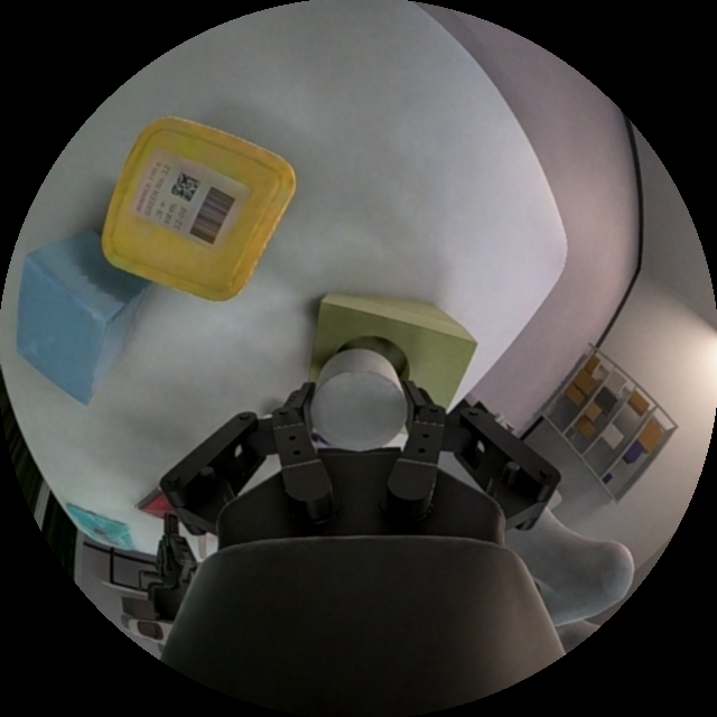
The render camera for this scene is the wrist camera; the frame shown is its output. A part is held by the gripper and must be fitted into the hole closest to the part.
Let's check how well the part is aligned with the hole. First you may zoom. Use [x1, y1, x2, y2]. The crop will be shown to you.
[230, 280, 410, 460]
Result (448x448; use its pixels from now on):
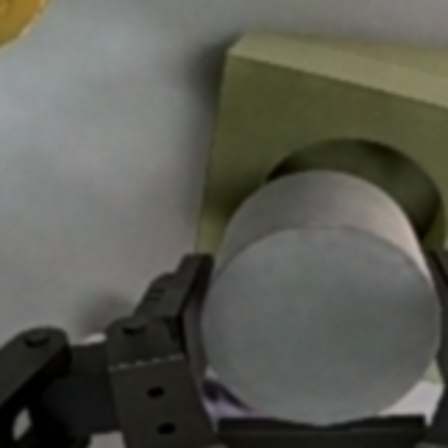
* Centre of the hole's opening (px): [349, 230]
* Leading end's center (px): [319, 263]
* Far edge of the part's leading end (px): [309, 345]
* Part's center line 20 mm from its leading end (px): [320, 299]
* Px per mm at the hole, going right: 3.6
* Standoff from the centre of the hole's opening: 7 mm
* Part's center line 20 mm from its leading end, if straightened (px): [311, 306]
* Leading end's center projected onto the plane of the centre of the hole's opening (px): [321, 251]

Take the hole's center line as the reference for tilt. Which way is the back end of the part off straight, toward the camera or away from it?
Toward the camera, by 7.2°.

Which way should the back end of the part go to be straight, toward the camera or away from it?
Away from the camera, by 7.2°.

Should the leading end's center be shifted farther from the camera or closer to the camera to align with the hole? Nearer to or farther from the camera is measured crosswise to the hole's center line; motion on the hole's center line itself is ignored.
Closer

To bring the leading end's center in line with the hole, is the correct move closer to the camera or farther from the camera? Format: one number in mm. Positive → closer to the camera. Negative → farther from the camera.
8

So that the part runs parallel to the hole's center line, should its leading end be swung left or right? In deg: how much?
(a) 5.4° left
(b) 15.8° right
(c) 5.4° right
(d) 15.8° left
c
